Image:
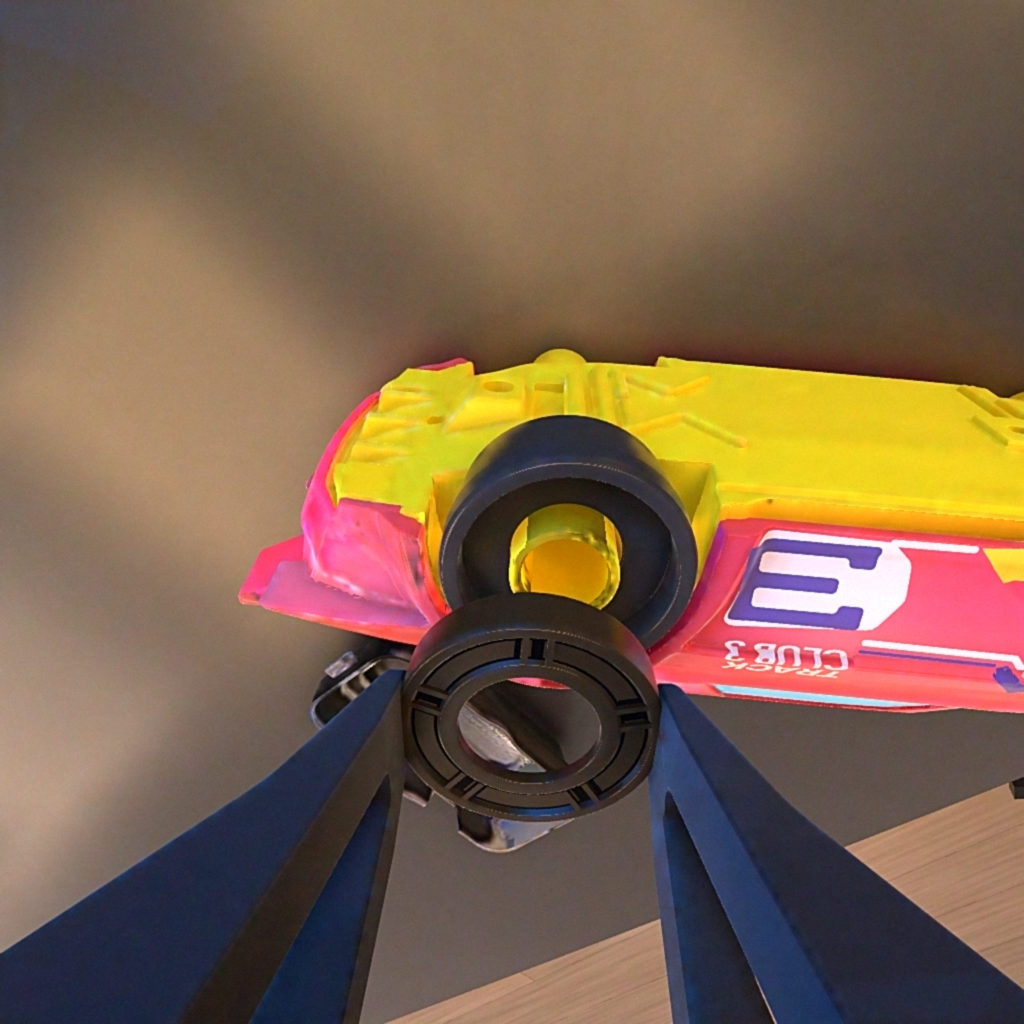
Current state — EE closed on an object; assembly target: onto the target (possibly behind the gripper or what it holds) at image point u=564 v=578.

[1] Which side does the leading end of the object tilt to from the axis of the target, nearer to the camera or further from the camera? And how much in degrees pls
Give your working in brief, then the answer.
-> Leading end at (530,692)
10 mm back along its center line: (528,742)
If it were straight, that would be at (528,743)
The difference has a component of 0.8 px nearer to the camera
At about 4.92 px/mm, that's 0.8 / 4.92 = 0.2 mm
Its tail end leans asin(0.2 / 10) = 1° that way, so its leading end points further from the camera
So: Further, 1 deg
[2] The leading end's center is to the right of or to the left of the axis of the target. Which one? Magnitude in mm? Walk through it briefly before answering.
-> Leading end at (530,692), target at (564,578)
Gap along the axis ≈ 23.8 mm
Pushed straight on, it lands at (534,598)
Its miss has a component of 30.1 px to the left
Scale that way ≈ 5.49 px/mm
Offset = 30.1 / 5.49 = 5.5 mm
So: Left, 5.5 mm
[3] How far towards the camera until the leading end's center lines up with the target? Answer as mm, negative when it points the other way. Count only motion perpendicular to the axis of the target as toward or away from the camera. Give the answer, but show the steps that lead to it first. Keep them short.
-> Leading end at (530,692), target at (564,578)
Gap along the axis ≈ 23.8 mm
Pushed straight on, it lands at (534,598)
Its miss has a component of 20.9 px further from the camera
Scale that way ≈ 4.44 px/mm
Offset = 20.9 / 4.44 = 4.7 mm
So: 4.7
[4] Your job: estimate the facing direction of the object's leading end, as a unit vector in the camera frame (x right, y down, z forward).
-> [0.05, -0.49, 0.87]
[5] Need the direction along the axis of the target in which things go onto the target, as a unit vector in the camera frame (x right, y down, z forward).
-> [0.05, -0.50, 0.86]
